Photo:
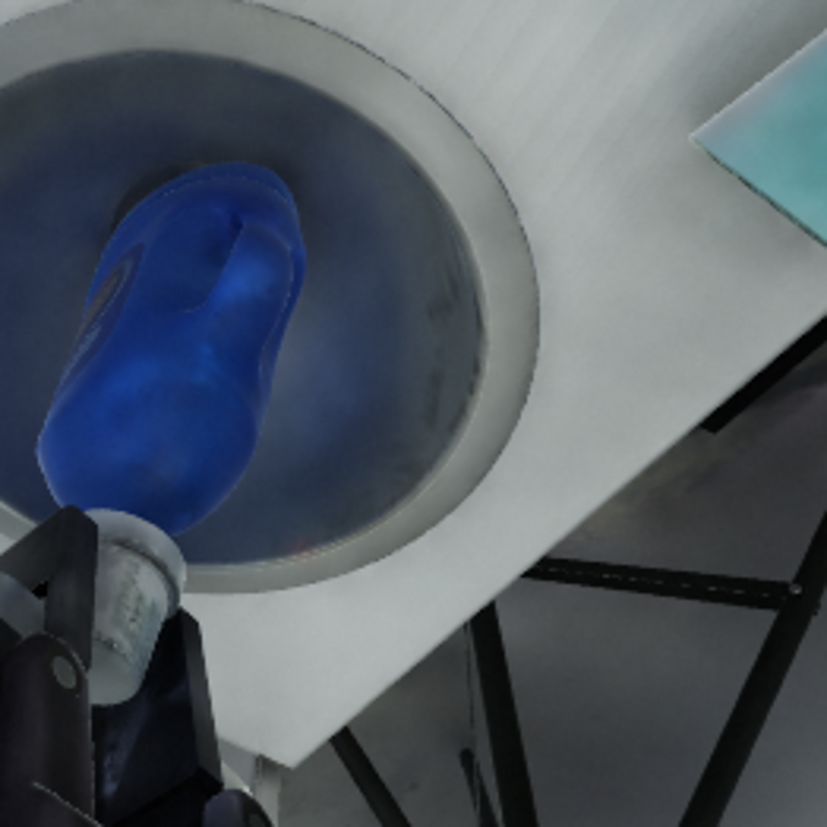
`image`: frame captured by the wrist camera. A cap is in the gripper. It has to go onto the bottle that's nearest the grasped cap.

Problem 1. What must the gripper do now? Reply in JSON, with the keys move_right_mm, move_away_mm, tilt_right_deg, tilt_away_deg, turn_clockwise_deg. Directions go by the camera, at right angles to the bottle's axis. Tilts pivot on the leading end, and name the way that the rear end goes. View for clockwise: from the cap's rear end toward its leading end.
{"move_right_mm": 0.7, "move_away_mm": -2.9, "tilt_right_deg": 2, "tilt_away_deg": -2, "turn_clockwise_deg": 0}
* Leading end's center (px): (117, 558)
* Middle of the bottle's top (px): (135, 502)
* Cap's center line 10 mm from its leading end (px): (104, 601)
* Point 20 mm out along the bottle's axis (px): (115, 580)
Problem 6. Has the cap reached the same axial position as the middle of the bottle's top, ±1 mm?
No
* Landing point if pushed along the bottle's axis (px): (130, 512)
